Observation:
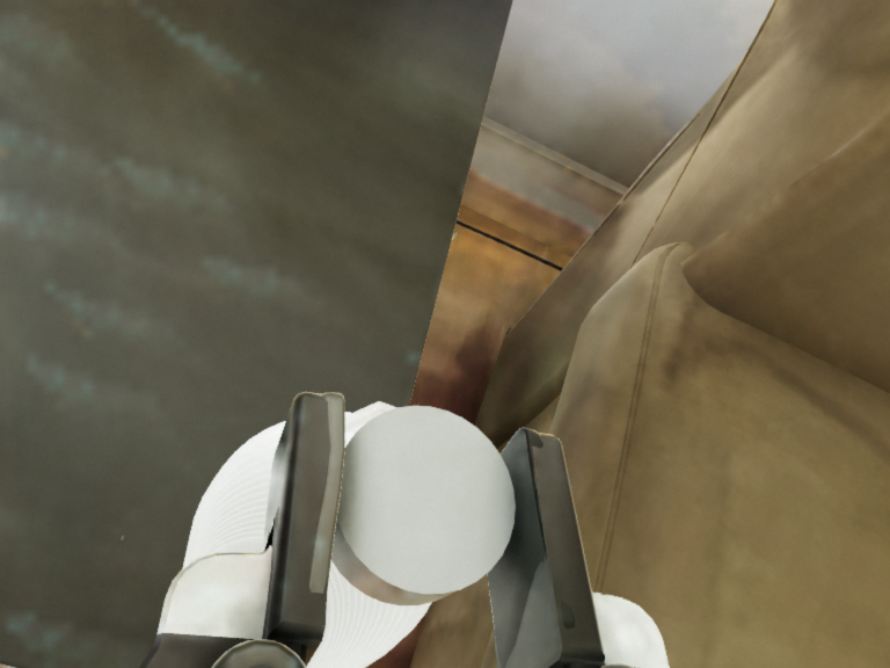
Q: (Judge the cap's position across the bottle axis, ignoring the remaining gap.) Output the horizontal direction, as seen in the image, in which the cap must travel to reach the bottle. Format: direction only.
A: left
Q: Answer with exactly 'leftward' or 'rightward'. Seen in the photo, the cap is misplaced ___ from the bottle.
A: rightward
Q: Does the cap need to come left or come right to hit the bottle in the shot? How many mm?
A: Left, 2.8 mm
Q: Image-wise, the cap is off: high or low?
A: Low
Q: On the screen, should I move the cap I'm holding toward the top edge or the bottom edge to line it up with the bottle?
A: top
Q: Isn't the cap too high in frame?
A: No
